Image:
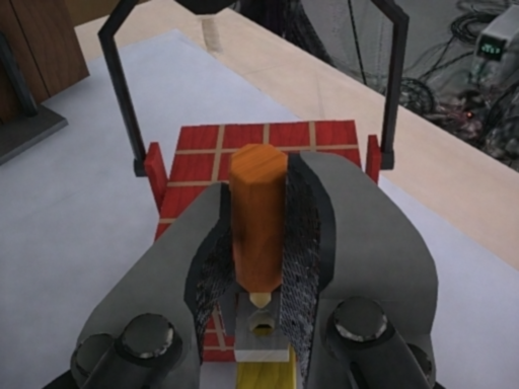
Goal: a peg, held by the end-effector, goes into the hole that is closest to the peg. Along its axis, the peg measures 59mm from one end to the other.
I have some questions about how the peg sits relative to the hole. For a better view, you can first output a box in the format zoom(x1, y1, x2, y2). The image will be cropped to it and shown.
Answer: zoom(180, 220, 320, 360)
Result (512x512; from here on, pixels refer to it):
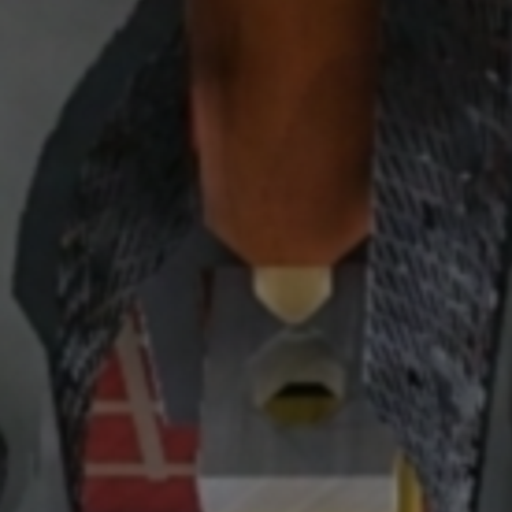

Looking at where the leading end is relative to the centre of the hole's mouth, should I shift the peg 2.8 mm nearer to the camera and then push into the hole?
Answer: Not yet. Tilt the peg's tail end 3° to the left and 3° further from the camera, pivoting on its leading end. Then make that move, and push it straight in.
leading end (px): (293, 306)
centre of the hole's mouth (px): (298, 380)
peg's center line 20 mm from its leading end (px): (291, 164)
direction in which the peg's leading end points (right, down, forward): [0.01, 0.68, 0.73]
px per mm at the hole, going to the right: 12.0
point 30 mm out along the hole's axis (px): (270, 156)
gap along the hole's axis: 6.8 mm
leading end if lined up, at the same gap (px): (292, 335)
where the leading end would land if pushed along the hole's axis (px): (299, 352)
